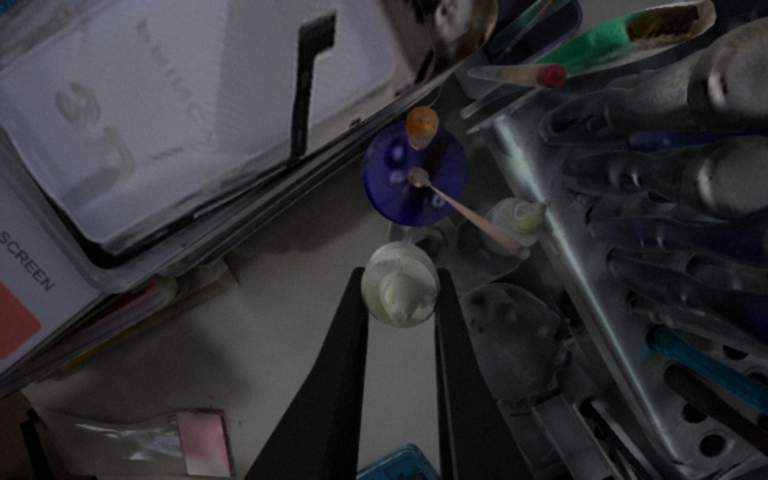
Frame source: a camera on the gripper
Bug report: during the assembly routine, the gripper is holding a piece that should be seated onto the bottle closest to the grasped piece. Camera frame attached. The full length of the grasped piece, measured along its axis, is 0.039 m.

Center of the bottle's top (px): x=428, y=255
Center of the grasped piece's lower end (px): x=400, y=275
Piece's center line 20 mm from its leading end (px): x=398, y=291
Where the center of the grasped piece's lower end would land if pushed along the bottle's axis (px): x=401, y=249
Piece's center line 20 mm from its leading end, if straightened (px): x=399, y=296
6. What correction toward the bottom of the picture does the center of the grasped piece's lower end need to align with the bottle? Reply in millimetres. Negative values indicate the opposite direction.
2.4
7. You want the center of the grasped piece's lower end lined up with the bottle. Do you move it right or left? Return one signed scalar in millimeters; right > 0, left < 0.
11.3
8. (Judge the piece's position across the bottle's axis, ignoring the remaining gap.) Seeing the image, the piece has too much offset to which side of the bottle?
The left
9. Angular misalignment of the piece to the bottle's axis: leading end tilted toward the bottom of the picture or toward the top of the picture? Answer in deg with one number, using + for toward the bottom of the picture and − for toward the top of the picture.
4
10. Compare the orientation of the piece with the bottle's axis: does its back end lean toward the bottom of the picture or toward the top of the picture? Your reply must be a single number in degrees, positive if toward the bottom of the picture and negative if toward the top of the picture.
-4
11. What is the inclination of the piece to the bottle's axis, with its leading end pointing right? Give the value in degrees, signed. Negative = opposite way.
1
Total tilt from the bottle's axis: 5°
